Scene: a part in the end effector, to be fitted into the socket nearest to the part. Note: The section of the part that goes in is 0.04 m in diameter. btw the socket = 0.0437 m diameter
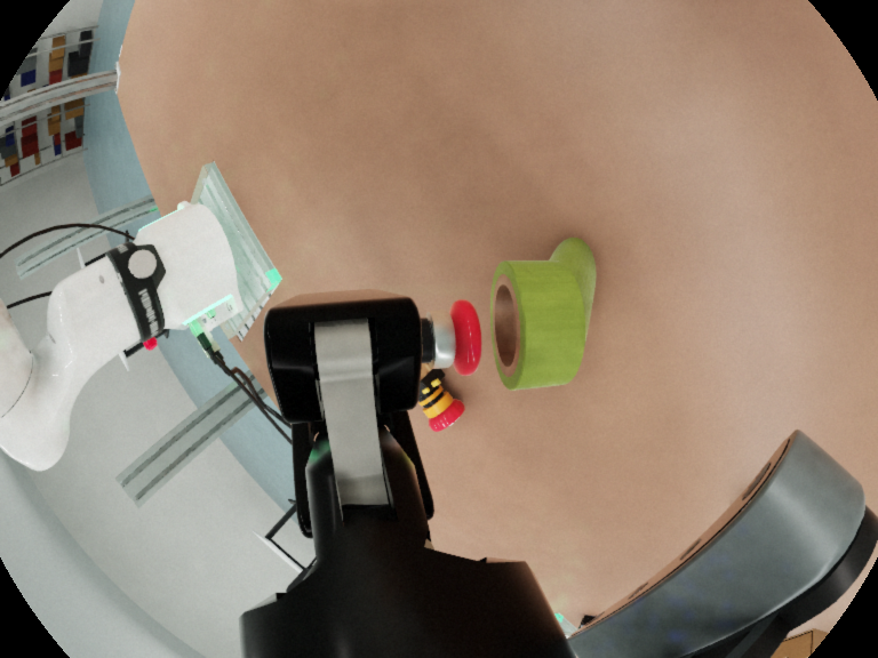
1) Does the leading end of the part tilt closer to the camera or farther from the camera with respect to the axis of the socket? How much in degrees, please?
farther, 9°
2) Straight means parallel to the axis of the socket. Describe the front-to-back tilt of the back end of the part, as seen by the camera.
Leaning toward the camera
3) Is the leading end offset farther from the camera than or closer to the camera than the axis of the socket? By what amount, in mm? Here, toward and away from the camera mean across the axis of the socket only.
Unclear from this view: probably between 0 mm and 11 mm farther. A closer look or another angle would help.
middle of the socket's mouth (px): (504, 325)
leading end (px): (472, 337)
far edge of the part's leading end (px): (462, 337)
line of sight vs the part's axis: 72°
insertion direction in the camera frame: [1.00, -0.06, 0.07]
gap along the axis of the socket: 17 mm
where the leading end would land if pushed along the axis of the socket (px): (503, 335)
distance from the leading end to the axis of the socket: 6 mm
